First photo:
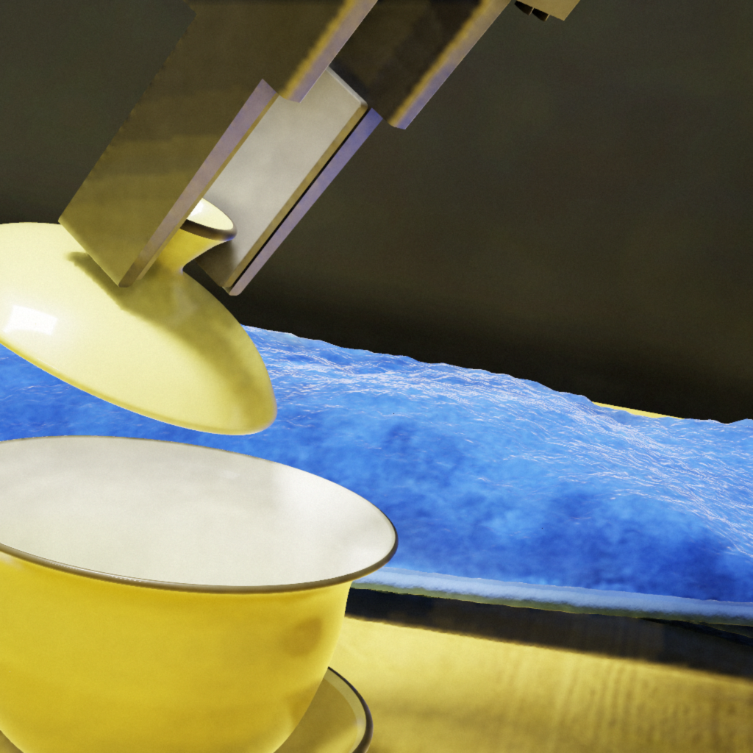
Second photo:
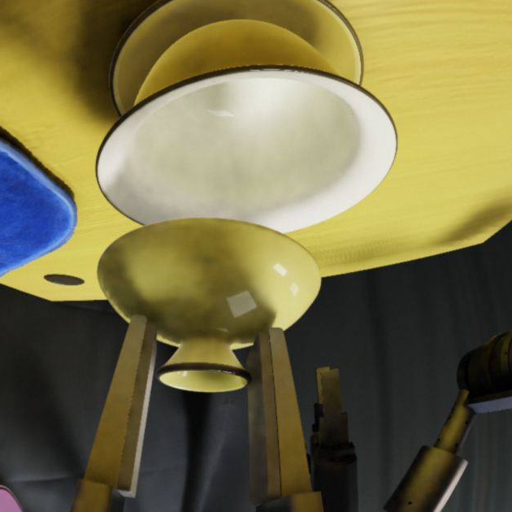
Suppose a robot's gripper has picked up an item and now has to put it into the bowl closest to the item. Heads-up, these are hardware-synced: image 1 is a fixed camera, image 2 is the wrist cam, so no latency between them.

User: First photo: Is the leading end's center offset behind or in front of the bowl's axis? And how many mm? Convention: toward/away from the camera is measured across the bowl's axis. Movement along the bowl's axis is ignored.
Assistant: 24.6 mm behind
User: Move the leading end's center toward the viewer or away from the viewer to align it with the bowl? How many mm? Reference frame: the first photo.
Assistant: 24.6 mm toward
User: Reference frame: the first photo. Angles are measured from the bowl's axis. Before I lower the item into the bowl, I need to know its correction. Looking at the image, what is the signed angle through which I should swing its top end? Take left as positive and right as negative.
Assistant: 18°
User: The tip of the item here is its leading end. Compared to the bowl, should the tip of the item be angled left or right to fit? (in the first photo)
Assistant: Right.
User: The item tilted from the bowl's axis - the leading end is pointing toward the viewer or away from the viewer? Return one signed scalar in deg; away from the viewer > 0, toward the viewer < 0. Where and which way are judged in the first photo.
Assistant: 4
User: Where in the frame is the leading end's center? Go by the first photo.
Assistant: (105,337)
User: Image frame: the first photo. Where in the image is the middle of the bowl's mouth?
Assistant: (166,504)
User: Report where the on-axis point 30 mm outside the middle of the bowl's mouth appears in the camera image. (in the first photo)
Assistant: (186,354)
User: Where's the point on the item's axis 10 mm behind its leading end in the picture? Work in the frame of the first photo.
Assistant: (126,294)
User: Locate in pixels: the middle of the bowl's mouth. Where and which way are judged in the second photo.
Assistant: (250,185)
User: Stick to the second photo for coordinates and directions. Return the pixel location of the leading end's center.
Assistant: (208,291)
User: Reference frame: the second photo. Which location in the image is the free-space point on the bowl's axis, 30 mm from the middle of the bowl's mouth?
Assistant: (261,283)
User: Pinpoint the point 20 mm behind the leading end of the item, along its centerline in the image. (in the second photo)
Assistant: (205,345)
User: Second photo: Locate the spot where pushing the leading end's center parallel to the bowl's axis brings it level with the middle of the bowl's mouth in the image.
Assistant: (204,221)
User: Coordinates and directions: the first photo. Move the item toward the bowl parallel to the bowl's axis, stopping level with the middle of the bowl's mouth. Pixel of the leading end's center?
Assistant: (91,459)
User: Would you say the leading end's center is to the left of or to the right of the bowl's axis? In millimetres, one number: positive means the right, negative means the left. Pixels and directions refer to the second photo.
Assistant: -16.0
